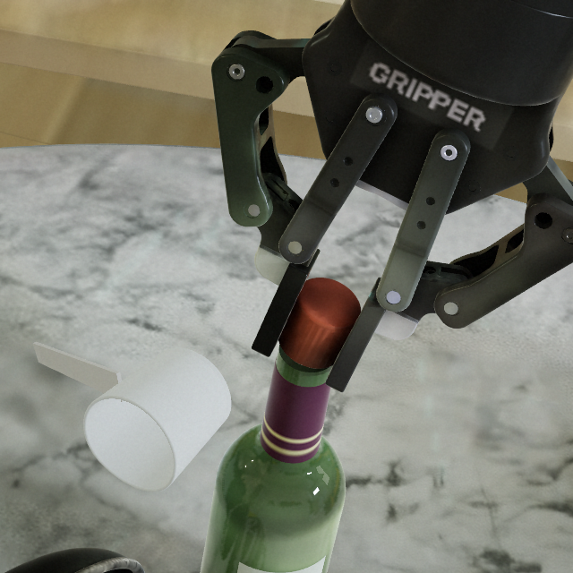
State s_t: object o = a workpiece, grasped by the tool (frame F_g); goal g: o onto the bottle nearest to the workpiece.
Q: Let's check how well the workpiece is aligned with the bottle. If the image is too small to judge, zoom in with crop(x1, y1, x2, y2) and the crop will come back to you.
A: crop(250, 280, 380, 410)
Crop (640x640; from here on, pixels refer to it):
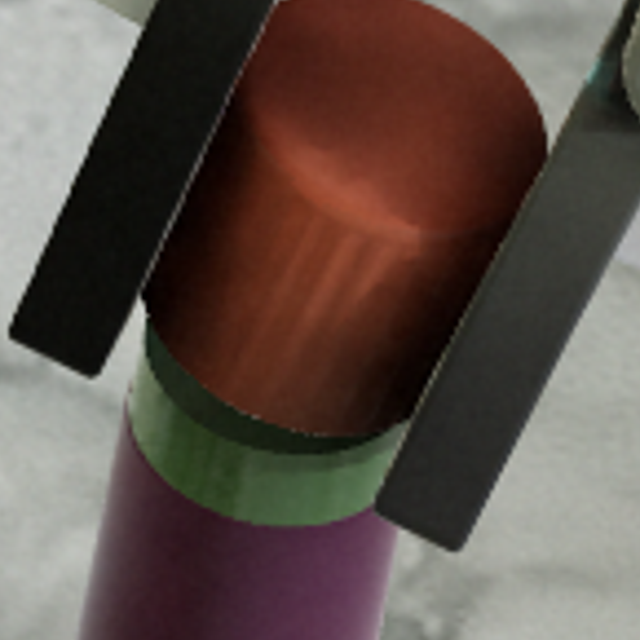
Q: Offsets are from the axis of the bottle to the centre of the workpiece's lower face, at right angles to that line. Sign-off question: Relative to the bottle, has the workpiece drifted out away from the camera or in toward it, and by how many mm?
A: In toward the camera, 1.7 mm
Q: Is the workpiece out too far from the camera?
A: No
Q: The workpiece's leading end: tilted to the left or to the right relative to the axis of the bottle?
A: left
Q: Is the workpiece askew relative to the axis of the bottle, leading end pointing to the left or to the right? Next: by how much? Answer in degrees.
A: 10 deg left
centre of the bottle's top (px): (285, 347)
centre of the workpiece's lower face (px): (295, 307)
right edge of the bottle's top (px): (427, 376)
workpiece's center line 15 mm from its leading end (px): (362, 170)
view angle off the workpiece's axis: 45 deg
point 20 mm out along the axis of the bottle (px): (323, 153)
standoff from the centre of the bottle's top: 6.1 mm
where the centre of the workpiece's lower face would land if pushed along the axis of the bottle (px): (284, 365)
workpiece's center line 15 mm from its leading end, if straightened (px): (325, 160)
